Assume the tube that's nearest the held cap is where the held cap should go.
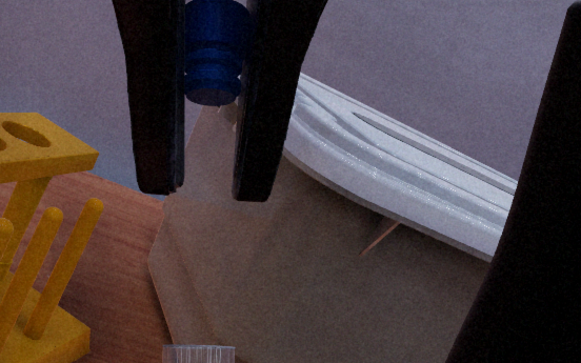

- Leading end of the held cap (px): (210, 97)
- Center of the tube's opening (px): (198, 346)
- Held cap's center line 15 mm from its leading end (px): (215, 21)
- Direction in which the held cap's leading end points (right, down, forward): [-0.05, 0.98, -0.19]
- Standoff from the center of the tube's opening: 46 mm
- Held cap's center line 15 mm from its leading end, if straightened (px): (213, 21)
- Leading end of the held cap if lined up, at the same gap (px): (207, 87)

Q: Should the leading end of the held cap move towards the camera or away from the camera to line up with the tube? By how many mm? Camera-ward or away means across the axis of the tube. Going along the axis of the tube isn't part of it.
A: Hard to tell from this view: somewhere between 21 mm towards and 0 mm. I'd look again from closer, or from another side.

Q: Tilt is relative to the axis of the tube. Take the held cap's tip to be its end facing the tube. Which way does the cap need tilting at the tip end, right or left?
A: Right

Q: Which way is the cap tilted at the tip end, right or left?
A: Left

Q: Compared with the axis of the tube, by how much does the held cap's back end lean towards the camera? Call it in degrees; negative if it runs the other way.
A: 0.2

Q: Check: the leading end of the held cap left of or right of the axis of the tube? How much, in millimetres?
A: Right, 1 mm
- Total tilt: 1.6°
